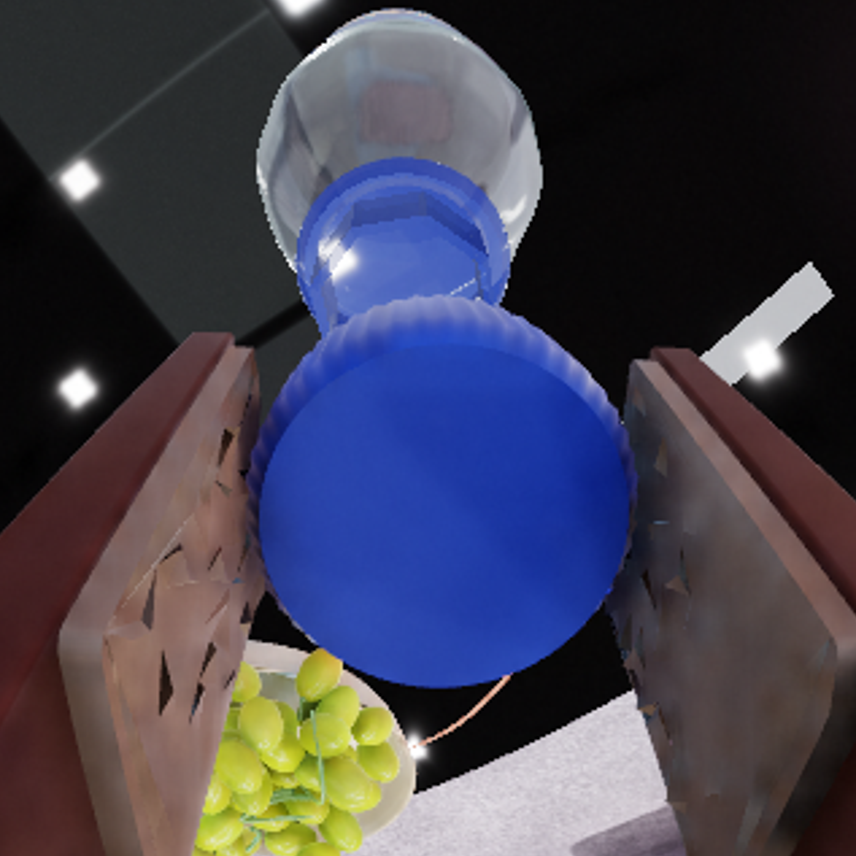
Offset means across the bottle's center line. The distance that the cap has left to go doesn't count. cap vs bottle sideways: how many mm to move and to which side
2 mm, left
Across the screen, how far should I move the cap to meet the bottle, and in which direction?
2 mm to the left
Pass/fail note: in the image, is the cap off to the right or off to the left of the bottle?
Off to the right
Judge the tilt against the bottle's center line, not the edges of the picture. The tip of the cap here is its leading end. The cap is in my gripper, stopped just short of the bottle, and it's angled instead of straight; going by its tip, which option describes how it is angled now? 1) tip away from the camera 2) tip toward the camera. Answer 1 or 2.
1
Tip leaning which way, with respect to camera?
Away from the camera.
